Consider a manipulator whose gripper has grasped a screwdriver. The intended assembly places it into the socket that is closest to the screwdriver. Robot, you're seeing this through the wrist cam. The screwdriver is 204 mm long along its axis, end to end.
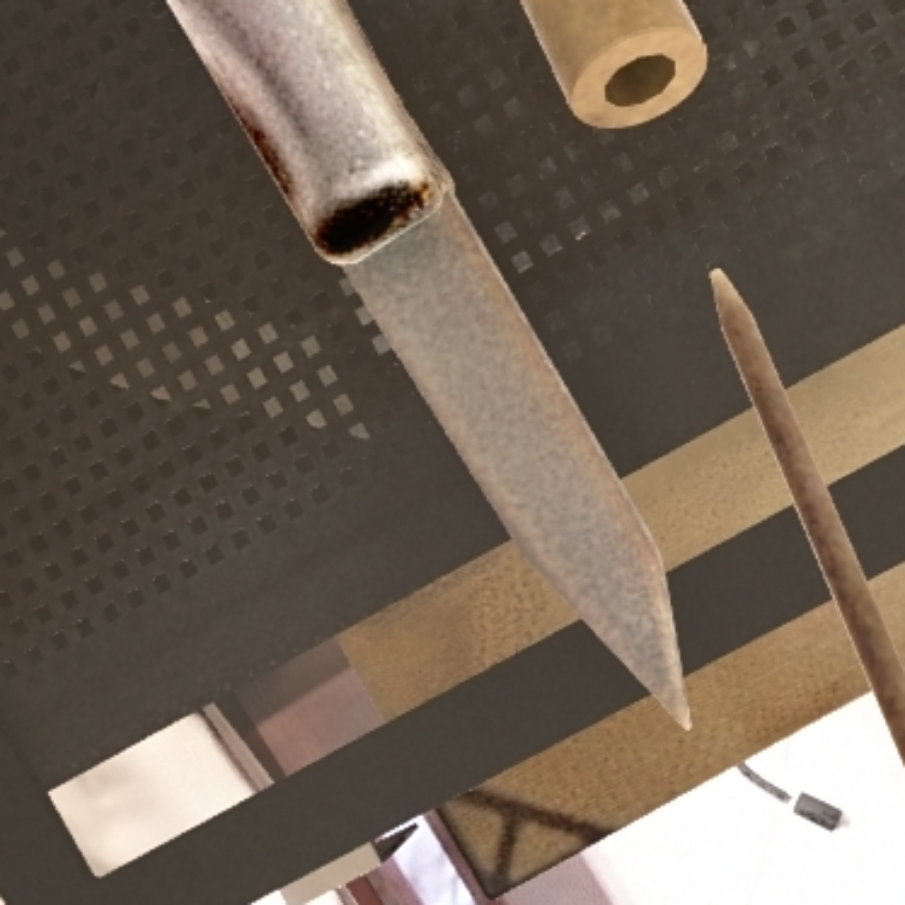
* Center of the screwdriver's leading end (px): (715, 272)
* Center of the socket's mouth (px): (640, 81)
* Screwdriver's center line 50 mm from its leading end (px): (860, 618)
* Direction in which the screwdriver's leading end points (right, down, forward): [-0.34, -0.79, 0.51]
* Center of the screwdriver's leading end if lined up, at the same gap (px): (718, 241)
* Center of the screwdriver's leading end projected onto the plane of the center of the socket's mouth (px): (640, 116)
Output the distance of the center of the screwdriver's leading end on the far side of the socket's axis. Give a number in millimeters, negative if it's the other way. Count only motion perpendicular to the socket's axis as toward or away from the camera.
7.6
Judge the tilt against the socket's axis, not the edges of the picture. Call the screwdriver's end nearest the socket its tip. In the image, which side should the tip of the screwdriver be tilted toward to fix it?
Left
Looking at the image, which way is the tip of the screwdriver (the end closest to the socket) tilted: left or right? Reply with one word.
right
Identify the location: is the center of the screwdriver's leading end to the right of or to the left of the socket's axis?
Left
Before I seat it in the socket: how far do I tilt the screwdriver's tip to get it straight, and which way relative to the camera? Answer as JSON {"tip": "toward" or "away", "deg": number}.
{"tip": "toward", "deg": 9}
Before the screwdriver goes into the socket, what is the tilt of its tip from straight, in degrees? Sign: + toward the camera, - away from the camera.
-9°
